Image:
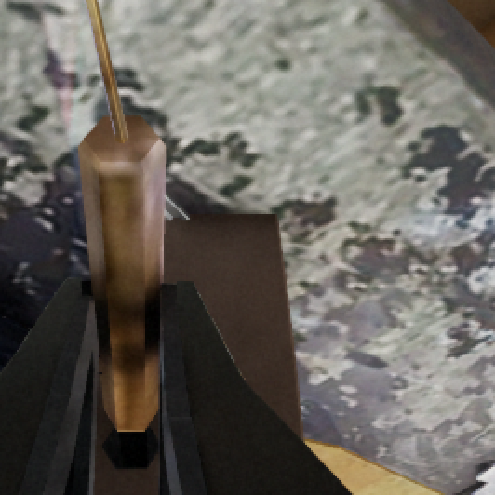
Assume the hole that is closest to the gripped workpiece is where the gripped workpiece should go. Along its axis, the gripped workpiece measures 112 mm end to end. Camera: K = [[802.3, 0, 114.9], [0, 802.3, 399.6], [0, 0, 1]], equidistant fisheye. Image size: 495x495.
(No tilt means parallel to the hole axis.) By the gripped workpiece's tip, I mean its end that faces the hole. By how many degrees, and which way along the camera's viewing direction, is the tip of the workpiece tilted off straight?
5° away from the camera
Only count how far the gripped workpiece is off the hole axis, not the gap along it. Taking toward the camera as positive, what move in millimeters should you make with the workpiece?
2 mm
